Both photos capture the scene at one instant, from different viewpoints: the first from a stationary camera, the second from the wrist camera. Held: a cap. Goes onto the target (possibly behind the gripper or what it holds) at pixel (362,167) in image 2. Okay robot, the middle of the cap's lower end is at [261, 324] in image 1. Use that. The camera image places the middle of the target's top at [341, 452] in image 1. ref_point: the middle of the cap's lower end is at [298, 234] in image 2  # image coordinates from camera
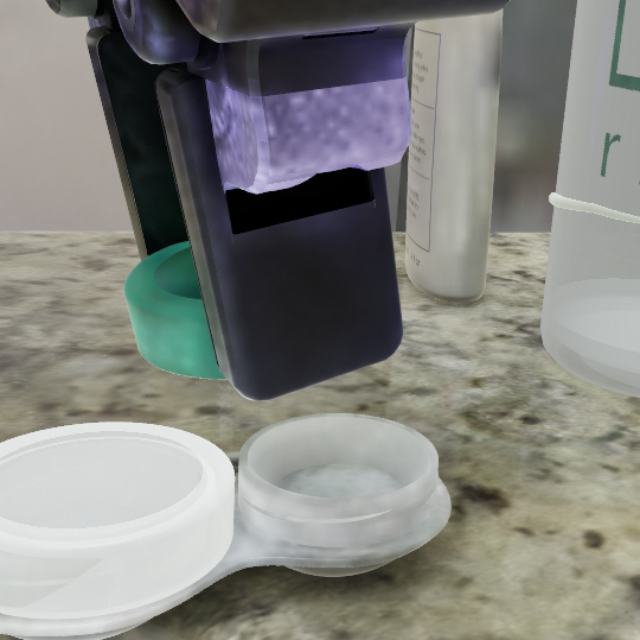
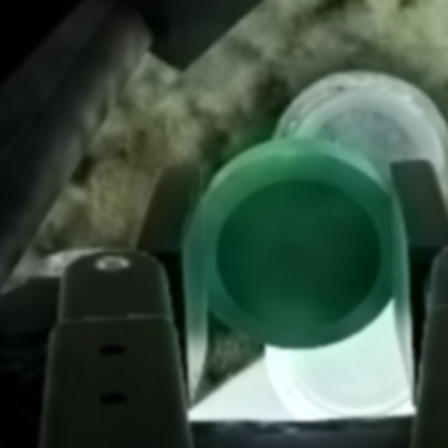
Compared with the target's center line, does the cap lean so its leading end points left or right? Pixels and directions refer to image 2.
left
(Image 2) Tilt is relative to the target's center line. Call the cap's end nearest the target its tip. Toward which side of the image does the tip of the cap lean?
Left
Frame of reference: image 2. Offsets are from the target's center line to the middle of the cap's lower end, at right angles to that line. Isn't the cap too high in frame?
No
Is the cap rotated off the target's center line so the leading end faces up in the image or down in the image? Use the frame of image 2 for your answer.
up
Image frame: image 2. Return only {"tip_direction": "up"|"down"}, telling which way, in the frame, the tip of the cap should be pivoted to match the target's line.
{"tip_direction": "down"}
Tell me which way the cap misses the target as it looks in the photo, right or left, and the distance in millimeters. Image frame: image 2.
Left, 10.2 millimeters
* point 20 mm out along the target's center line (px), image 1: [351, 317]
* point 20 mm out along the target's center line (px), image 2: [367, 182]
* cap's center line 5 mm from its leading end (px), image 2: [298, 246]
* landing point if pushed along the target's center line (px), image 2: [299, 218]
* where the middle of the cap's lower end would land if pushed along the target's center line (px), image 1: [257, 431]
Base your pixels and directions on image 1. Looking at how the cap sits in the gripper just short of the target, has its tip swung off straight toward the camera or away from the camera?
Its tip has swung 6° away from the camera.
